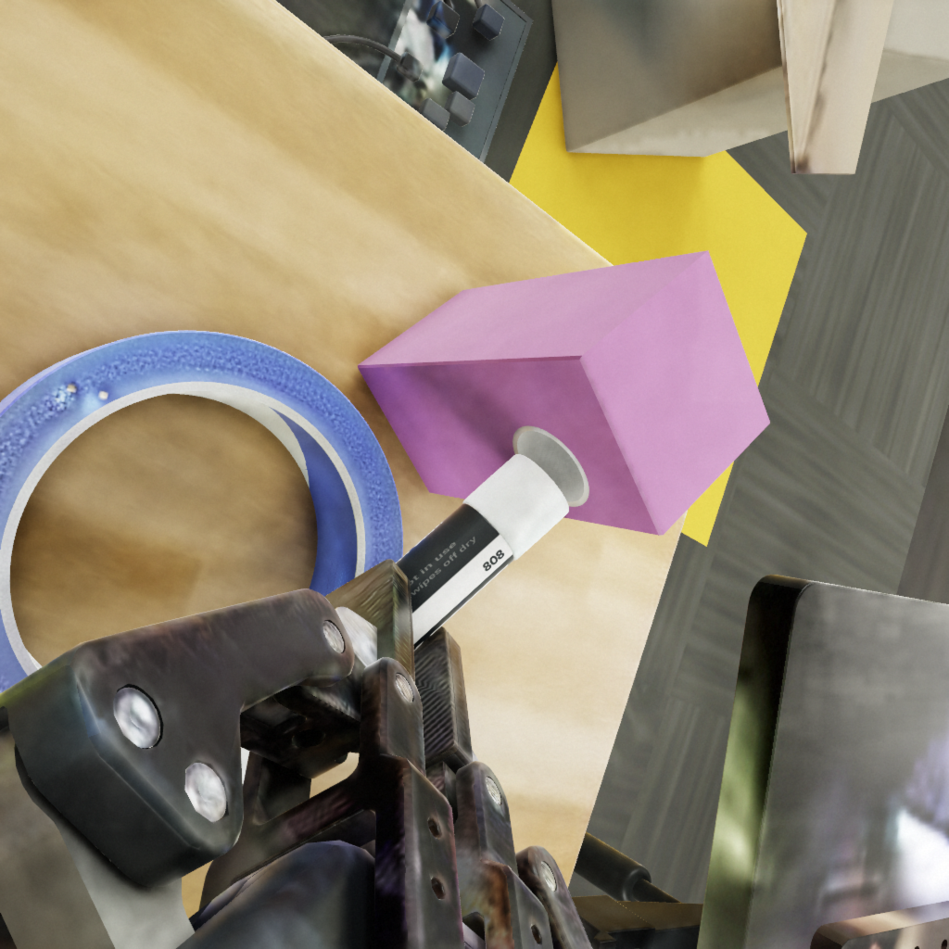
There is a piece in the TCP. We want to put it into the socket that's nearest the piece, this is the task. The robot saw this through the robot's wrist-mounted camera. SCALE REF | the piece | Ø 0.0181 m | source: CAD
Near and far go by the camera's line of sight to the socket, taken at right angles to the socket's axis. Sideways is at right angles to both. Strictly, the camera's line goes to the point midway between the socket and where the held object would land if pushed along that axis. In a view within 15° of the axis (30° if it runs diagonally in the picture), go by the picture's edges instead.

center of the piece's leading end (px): (541, 483)
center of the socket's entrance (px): (549, 467)
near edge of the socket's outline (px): (566, 451)
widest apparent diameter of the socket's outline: 87 px
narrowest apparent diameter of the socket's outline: 43 px
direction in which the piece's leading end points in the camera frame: [0.73, -0.65, 0.21]
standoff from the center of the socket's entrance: 2.8 mm
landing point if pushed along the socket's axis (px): (549, 476)
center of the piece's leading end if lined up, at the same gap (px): (541, 474)
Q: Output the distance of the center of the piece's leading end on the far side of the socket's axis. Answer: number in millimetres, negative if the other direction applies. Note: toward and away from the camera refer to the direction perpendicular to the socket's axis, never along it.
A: 2.9
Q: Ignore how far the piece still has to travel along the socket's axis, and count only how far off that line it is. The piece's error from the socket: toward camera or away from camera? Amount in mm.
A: Away from camera, 2.9 mm.
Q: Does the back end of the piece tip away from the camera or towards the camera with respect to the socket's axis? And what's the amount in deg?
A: 14° away
